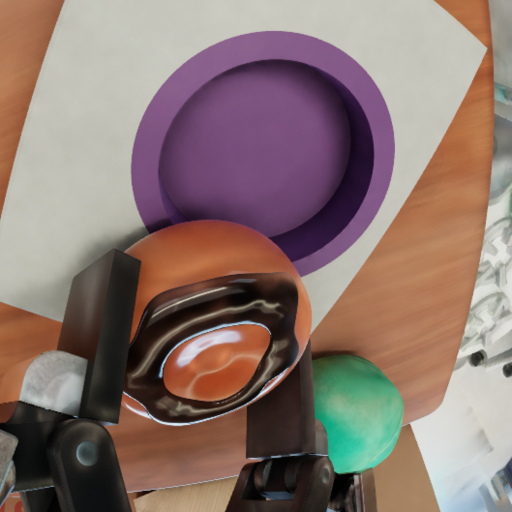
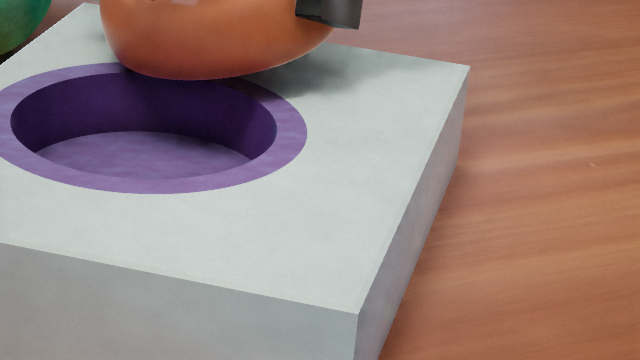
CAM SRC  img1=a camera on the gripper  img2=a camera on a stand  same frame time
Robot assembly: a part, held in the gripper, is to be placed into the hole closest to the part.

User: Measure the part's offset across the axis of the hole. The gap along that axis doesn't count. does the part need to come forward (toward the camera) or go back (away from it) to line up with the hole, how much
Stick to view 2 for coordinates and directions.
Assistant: forward, 39.5 mm
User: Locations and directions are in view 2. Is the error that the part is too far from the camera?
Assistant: Yes
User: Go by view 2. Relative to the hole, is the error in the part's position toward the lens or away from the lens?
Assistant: Away from the lens
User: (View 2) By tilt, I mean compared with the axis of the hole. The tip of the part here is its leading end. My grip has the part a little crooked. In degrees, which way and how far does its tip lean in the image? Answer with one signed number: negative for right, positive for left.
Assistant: -11.5°
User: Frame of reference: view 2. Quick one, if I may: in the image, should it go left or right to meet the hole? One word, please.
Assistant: left
